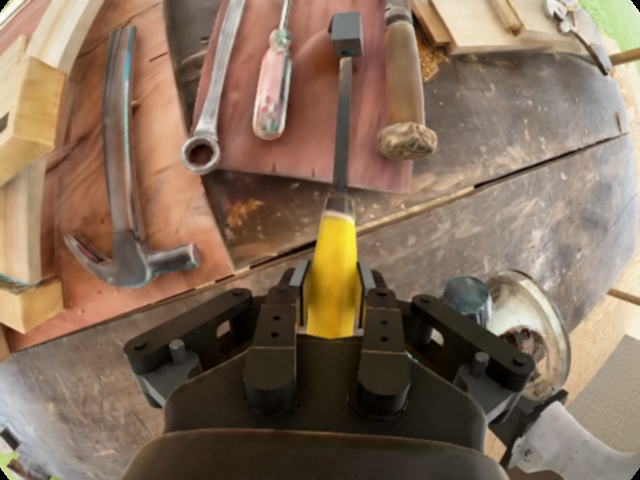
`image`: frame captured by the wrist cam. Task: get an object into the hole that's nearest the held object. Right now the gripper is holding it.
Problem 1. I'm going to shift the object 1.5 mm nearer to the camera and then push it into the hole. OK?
No. Turn the object 7° clockwise, as seen from its tail end. Then make that move, and push it straight in.

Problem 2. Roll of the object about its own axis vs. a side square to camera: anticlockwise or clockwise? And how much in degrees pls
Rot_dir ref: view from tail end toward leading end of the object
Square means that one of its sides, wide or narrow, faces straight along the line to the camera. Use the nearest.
Unclear from this view: somewhere between 6° anticlockwise and 37° anticlockwise. A closer look or another angle would help.

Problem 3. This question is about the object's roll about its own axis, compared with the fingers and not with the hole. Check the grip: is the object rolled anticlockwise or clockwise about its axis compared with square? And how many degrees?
Unclear from this view: probably between 5° anticlockwise and 36° anticlockwise. I'd look again from closer, or from another side.

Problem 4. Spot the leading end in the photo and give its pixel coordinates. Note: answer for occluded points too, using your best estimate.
[346, 57]

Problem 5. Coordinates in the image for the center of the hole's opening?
[346, 52]

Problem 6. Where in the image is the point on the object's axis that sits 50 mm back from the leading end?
[344, 107]

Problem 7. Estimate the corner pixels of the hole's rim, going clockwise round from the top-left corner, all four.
[339, 51], [352, 50], [353, 54], [340, 55]

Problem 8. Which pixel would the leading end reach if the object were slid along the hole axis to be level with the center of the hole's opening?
[346, 54]

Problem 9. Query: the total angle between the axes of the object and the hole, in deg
1°
